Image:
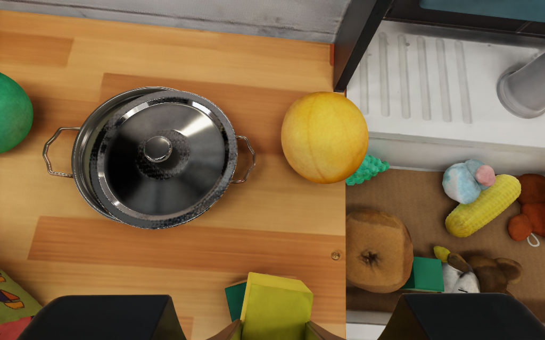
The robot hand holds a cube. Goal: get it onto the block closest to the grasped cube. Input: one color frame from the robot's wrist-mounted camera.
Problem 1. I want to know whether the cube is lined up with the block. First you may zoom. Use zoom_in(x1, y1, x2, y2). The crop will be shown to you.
zoom_in(170, 180, 330, 340)
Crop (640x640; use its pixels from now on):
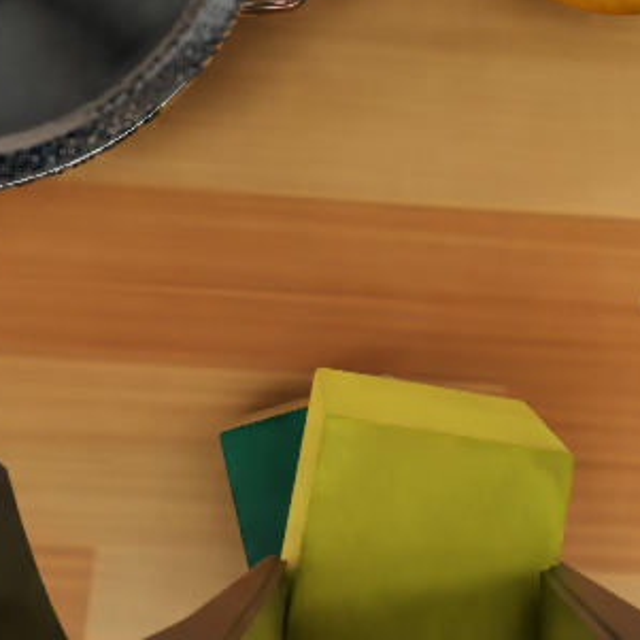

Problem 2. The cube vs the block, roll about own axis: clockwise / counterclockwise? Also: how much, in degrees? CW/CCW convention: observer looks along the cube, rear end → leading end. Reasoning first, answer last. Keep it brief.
Across its leading end, its midline runs from (295, 477) to (508, 511)
Matched to the block, that would run from (296, 526) to (506, 463)
So it's rolled about 24° clockwise
Final answer: Clockwise, 24 degrees

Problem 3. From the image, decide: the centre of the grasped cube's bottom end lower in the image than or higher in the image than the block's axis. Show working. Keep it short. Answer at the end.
Leading end at (402, 494), block at (333, 503)
Gap along the axis ≈ 22.9 mm
Pushed straight on, it lands at (392, 474)
Its miss has a component of 27.9 px up in the image
Scale that way ≈ 7.09 px/mm
Offset = 27.9 / 7.09 = 3.9 mm
Final answer: Higher

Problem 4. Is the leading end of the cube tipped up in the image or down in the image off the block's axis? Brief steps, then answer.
Leading end at (402, 494)
20 mm back along its center line: (419, 544)
If it were straight, that would be at (413, 516)
The difference has a component of 28.3 px down in the image
At about 9.1 px/mm, that's 28.3 / 9.1 = 3.1 mm
Its rear end leans asin(3.1 / 20) = 9° that way, so its leading end points up in the image
Final answer: Up

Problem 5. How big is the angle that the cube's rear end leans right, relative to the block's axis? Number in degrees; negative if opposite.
+2

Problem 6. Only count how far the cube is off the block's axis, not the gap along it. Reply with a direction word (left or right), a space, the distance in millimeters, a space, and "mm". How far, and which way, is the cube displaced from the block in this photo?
right 9.0 mm

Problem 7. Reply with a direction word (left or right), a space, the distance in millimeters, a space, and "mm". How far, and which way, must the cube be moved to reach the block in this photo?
left 9.0 mm

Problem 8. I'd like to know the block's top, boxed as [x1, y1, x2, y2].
[217, 378, 451, 635]

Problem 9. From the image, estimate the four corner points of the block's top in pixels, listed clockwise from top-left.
(217, 430), (402, 378), (451, 576), (260, 635)

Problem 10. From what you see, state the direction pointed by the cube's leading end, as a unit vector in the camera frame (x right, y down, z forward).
[-0.11, 0.13, 0.99]
